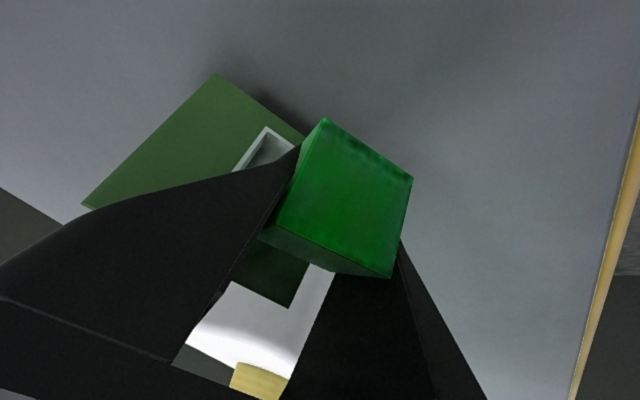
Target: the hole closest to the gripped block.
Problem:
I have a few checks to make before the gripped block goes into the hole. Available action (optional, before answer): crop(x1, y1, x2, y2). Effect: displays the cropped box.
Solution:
crop(150, 0, 490, 340)
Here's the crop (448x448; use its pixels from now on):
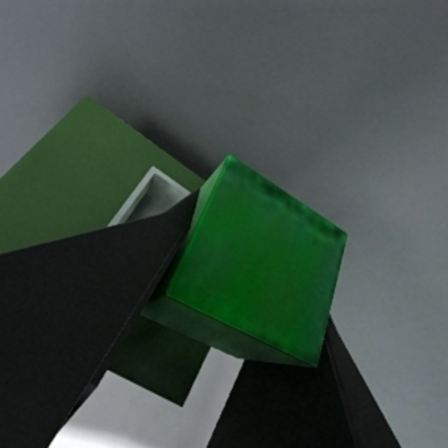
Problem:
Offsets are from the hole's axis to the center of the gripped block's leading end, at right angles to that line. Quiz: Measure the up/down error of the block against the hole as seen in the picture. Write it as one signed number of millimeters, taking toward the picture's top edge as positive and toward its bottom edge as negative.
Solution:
-14.6 mm
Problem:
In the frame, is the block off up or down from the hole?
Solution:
down
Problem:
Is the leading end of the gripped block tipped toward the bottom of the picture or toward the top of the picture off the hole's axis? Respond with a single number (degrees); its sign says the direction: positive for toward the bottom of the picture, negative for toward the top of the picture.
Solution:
-1
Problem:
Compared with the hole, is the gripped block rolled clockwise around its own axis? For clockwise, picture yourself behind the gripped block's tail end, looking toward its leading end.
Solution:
no
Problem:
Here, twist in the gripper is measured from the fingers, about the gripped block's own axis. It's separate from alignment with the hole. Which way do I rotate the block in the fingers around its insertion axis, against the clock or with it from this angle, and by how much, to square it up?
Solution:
With the clock, 6°
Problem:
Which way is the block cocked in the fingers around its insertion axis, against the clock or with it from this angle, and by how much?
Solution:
Against the clock, 6°
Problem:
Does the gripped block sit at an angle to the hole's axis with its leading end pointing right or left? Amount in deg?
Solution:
left, 1°
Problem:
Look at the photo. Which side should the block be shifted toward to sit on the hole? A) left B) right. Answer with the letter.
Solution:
A
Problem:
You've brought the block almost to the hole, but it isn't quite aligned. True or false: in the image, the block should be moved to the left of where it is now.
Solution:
True
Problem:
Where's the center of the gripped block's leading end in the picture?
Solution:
[208, 284]
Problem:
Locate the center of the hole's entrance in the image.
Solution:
[176, 243]
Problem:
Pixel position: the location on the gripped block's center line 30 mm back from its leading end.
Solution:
[253, 267]
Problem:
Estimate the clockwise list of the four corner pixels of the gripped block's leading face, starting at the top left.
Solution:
[179, 212], [269, 264], [238, 359], [131, 311]
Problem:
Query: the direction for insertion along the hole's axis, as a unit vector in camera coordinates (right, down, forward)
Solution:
[-0.42, 0.24, 0.88]
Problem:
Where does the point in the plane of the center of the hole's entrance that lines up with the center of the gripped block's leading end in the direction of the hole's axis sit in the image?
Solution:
[204, 286]
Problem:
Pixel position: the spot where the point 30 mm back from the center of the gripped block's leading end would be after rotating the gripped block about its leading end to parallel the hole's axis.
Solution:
[252, 264]
